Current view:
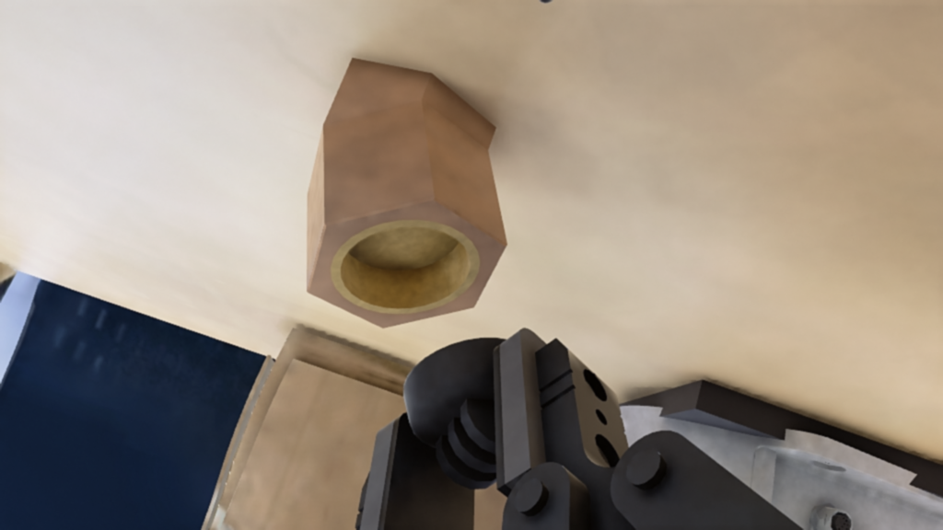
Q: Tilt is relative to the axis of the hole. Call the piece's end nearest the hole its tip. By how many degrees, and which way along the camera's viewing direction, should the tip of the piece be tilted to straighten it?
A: 2.2° toward the camera
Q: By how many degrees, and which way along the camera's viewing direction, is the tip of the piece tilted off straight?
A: 2.2° away from the camera
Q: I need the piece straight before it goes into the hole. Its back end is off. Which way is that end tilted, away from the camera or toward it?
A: Toward the camera.
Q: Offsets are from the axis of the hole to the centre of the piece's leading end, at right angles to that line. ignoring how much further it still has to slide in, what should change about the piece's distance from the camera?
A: make it farther
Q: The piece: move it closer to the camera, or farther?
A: Farther
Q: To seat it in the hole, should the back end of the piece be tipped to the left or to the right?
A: left
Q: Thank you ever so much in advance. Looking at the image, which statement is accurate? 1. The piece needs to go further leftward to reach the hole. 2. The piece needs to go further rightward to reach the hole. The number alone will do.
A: 1
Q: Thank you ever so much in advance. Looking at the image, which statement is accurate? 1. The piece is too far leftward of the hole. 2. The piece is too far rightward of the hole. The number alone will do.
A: 2
